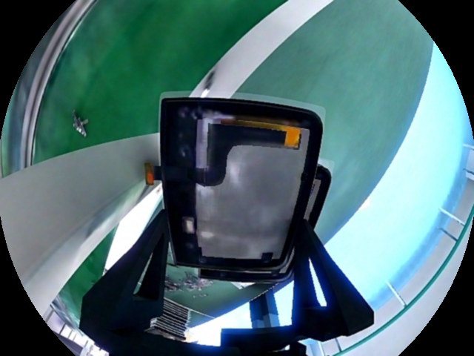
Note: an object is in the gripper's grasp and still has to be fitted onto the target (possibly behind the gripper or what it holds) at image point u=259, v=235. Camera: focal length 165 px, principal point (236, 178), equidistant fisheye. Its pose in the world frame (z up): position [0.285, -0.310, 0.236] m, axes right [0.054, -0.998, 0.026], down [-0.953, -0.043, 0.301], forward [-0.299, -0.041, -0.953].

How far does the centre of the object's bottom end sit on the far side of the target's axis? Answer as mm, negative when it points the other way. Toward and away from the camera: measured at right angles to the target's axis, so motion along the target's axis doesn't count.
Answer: -35.5
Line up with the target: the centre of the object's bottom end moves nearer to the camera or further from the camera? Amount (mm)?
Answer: Further, 35.5 mm
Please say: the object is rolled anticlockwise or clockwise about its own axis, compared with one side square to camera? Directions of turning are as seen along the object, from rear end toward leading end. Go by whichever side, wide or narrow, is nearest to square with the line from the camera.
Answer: Clockwise
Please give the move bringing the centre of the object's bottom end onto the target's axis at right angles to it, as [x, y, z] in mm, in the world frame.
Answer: [-31.9, -19.7, 0.0]
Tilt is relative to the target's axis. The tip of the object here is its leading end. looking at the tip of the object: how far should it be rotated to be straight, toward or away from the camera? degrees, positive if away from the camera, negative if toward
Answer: +1.6°
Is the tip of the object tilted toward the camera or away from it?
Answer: toward
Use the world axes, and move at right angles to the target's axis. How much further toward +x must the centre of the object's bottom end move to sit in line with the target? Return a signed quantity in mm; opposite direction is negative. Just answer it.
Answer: -31.9
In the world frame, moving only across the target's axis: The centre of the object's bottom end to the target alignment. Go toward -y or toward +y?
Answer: -y
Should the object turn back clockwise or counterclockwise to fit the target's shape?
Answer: clockwise
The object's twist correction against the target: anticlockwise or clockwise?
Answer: The twist correction is clockwise.
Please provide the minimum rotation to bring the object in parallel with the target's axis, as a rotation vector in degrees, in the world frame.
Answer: [1, 2, 0]
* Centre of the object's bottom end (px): (235, 200)
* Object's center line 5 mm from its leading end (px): (236, 204)
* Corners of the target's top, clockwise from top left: (206, 146), (335, 168), (288, 282), (197, 277)
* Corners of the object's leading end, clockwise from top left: (160, 92), (326, 107), (286, 267), (172, 260)
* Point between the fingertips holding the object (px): (234, 220)
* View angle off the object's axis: 27.1°
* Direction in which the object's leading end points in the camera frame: [-0.01, -0.33, 0.94]
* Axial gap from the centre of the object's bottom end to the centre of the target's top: 5.2 mm
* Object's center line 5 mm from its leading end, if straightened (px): (236, 204)
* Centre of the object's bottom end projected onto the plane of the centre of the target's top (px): (235, 197)
